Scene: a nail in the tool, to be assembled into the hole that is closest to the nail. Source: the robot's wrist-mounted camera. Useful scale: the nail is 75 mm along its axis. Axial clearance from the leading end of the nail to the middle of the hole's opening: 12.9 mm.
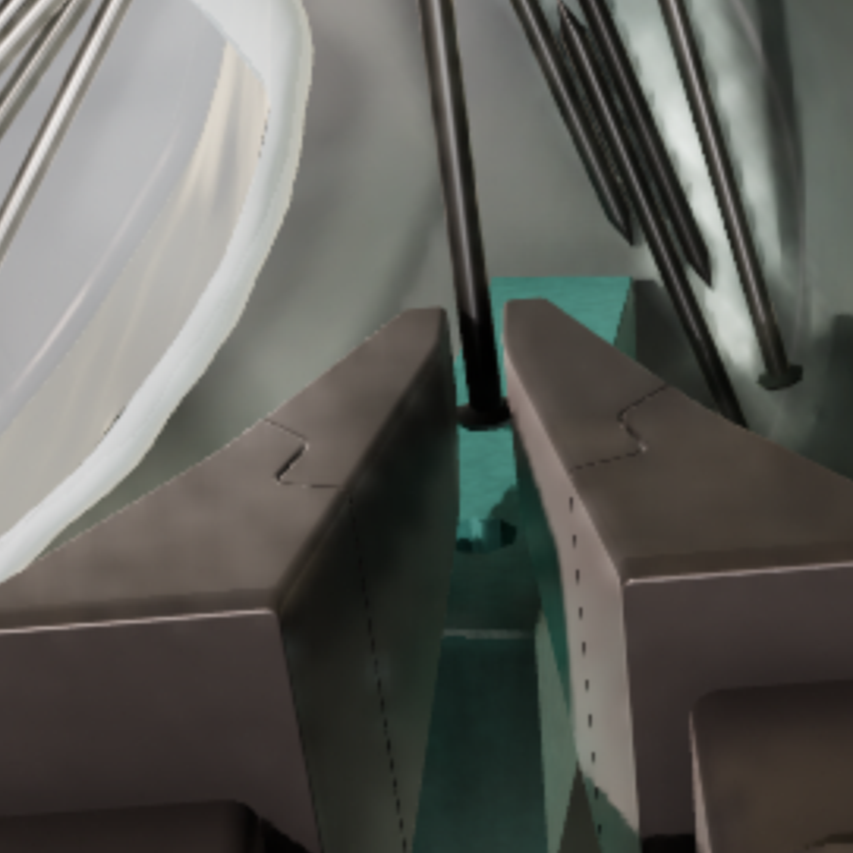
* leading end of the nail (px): (488, 419)
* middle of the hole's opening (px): (479, 535)
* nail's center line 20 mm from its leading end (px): (463, 223)
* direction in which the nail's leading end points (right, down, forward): [0.12, 0.94, 0.33]
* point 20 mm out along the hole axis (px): (466, 346)
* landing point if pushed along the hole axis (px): (496, 540)
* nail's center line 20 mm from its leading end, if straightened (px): (475, 221)
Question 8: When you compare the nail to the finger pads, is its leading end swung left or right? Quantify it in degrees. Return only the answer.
right, 1°
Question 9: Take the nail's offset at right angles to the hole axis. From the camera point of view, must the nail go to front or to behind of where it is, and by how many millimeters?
To behind, 1.5 mm
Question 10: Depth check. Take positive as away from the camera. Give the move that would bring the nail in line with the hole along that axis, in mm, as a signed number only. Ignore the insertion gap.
+1.5
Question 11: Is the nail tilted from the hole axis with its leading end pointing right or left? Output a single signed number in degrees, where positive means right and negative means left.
+3
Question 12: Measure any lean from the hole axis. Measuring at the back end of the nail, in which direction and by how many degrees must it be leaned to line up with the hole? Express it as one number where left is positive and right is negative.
-3°
